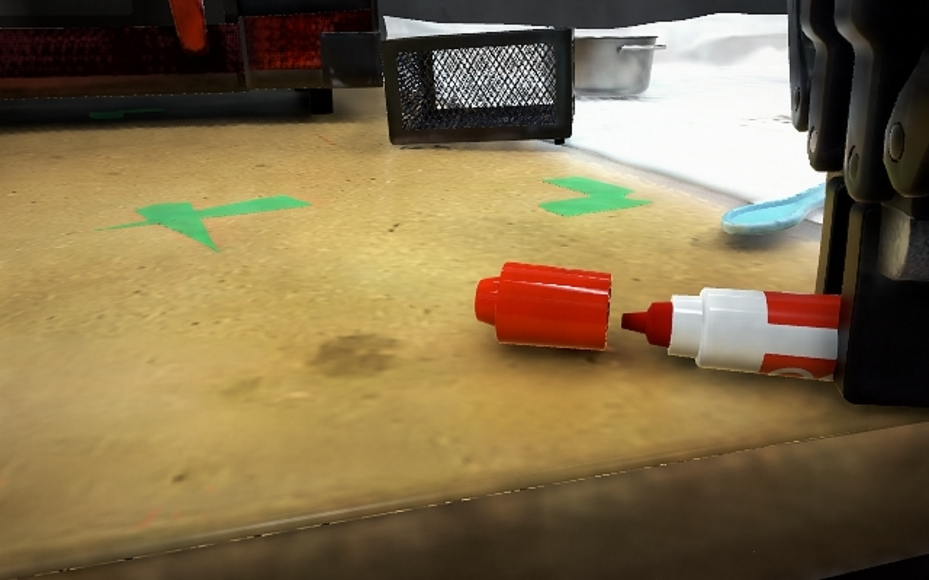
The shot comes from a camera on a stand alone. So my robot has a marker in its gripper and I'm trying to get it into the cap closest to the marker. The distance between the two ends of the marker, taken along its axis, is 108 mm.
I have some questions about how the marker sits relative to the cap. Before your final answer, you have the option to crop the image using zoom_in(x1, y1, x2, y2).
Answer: zoom_in(520, 190, 780, 450)
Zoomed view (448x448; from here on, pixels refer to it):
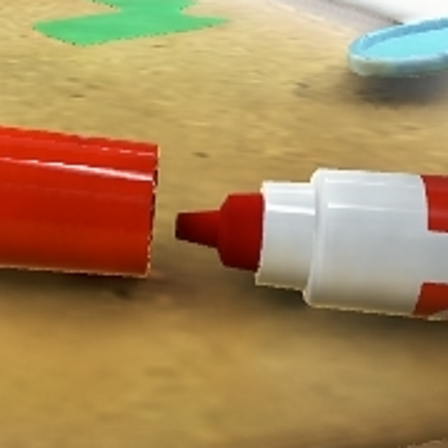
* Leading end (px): [175, 225]
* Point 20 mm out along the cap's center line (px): [324, 226]
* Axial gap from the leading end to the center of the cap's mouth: 3 mm
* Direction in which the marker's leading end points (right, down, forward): [-0.97, -0.07, 0.23]
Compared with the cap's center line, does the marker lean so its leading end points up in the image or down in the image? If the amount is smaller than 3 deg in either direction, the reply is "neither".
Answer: neither
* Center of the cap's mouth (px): [153, 210]
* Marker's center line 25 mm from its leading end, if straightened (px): [391, 246]
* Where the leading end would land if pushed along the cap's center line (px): [152, 223]
